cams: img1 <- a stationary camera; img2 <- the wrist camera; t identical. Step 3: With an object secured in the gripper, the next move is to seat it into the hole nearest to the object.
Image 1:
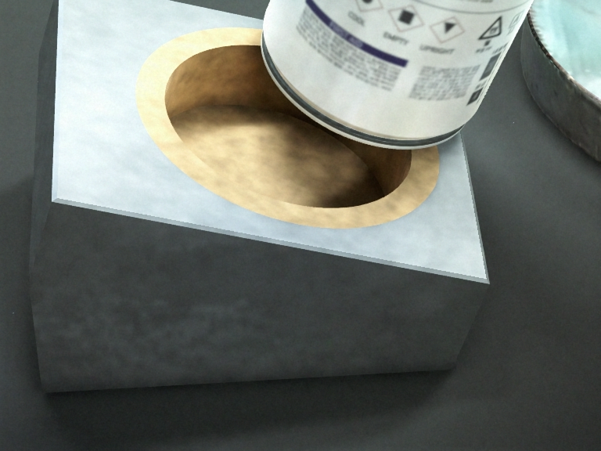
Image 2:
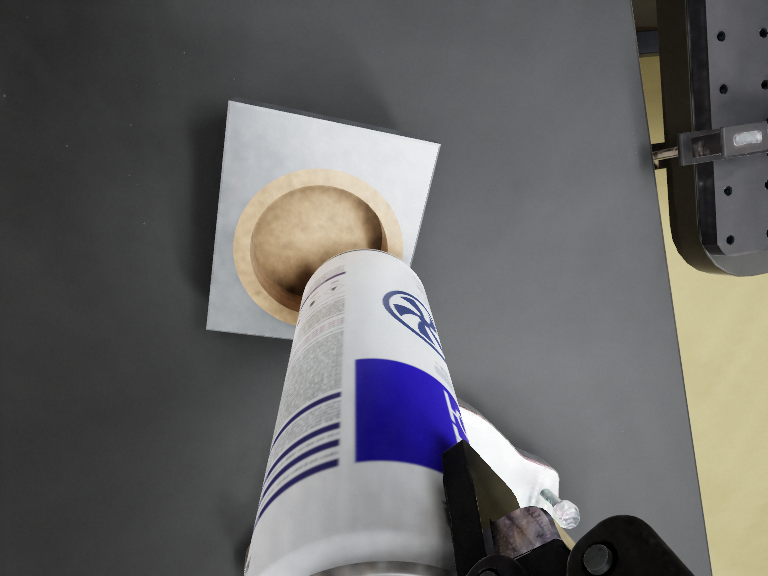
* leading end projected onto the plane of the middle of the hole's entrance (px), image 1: (363, 80)
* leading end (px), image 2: (364, 304)
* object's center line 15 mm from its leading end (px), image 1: (386, 28)
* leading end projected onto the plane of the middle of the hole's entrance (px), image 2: (363, 301)
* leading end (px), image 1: (366, 71)

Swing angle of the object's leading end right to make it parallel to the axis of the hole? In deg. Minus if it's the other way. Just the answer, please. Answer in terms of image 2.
-5

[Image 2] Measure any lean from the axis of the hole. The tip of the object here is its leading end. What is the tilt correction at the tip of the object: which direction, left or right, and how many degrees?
Left, 5°
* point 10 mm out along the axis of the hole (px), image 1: (300, 92)
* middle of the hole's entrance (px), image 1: (289, 123)
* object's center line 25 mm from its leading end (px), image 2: (365, 328)
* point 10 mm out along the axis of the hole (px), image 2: (320, 260)
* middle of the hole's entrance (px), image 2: (320, 253)
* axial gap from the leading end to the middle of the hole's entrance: 3.1 mm

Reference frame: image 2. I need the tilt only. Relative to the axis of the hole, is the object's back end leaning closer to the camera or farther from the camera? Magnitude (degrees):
0 deg

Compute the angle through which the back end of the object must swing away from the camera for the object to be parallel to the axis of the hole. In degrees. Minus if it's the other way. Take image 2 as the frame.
0

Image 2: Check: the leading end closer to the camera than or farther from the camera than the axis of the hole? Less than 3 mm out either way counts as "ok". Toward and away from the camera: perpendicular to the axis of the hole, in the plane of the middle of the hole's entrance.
farther

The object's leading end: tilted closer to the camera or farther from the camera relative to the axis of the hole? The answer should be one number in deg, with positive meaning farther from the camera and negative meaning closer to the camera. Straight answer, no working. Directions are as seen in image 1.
4

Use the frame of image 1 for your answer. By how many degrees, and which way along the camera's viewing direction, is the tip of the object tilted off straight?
4° away from the camera
